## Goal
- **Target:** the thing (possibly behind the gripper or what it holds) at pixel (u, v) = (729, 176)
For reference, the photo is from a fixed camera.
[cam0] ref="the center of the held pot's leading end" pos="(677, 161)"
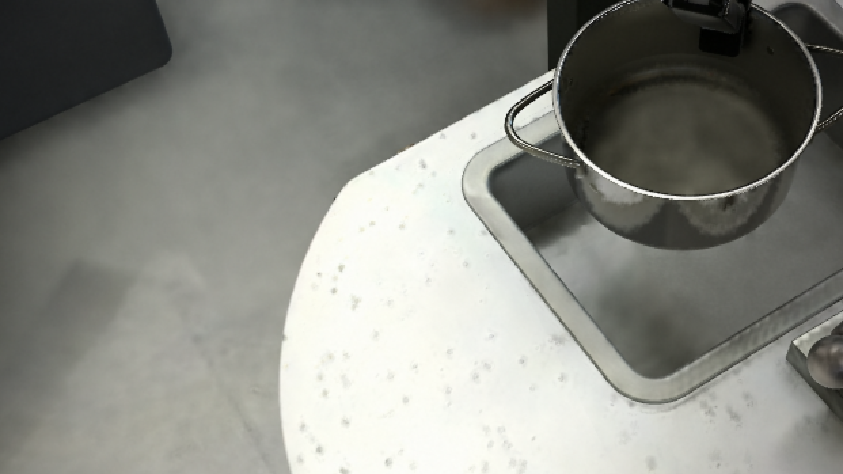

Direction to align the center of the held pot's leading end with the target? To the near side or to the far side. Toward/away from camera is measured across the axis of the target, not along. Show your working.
Leading end at (677, 161), target at (729, 176)
Gap along the axis ≈ 33.4 mm
Pushed straight in, it lands at (673, 197)
Its miss has a component of 27.4 px to the near side
Scale that way ≈ 1.5 px/mm
Offset = 27.4 / 1.5 = 18.3 mm
Answer: Far side
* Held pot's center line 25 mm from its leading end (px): (680, 132)
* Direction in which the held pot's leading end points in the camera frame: [0.10, 0.52, 0.85]
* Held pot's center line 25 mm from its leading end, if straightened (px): (680, 132)
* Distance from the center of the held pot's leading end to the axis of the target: 33.4 mm
